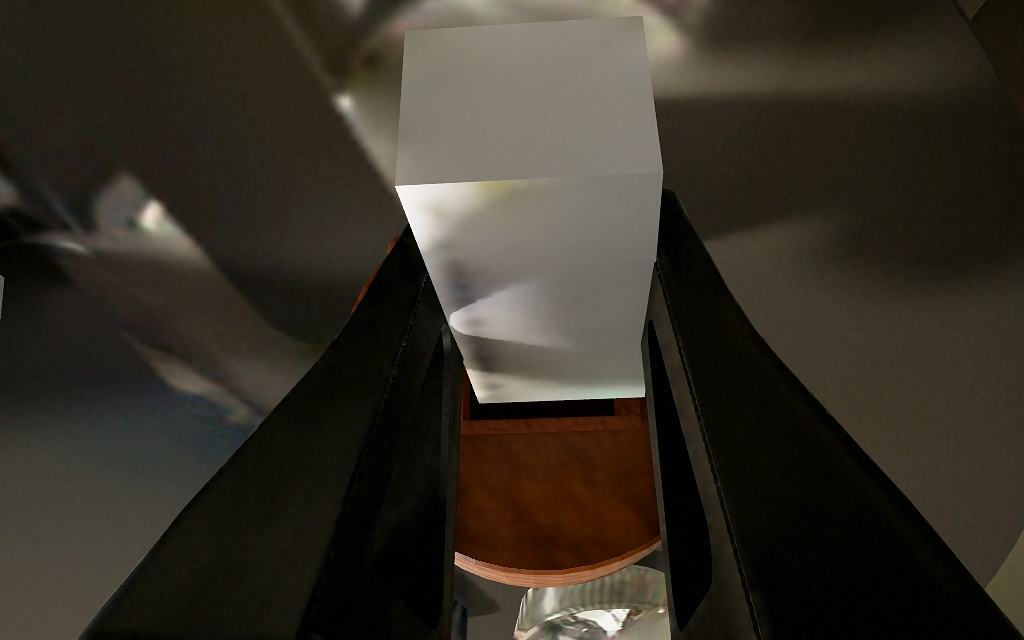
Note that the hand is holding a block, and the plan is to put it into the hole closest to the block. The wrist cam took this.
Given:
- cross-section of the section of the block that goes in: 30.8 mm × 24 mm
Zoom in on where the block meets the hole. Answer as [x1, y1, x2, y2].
[270, 0, 840, 570]
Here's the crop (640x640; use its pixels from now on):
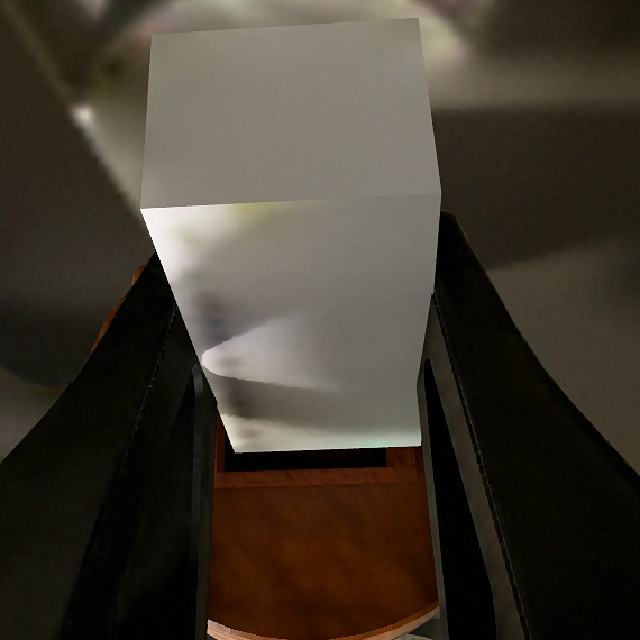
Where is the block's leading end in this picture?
(323, 382)
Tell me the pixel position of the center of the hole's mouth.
(303, 403)
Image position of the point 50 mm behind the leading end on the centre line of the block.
(320, 202)
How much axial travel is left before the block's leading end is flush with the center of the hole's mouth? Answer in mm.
10.7 mm
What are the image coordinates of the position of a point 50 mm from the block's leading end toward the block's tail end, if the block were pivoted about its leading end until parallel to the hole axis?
(328, 219)
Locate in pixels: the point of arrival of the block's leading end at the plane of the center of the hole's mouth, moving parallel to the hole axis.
(323, 405)
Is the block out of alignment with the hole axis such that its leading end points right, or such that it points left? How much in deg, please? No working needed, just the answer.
right, 1°
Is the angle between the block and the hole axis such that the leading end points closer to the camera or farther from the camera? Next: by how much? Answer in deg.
closer, 3°
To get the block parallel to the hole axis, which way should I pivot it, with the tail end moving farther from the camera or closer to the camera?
closer
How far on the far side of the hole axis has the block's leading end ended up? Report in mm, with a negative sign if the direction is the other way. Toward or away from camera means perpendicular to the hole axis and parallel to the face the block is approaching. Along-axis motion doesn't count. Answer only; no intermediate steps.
-0.2
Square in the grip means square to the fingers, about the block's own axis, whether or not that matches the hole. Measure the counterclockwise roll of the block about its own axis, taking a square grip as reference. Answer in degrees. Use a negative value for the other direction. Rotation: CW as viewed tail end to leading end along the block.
+1
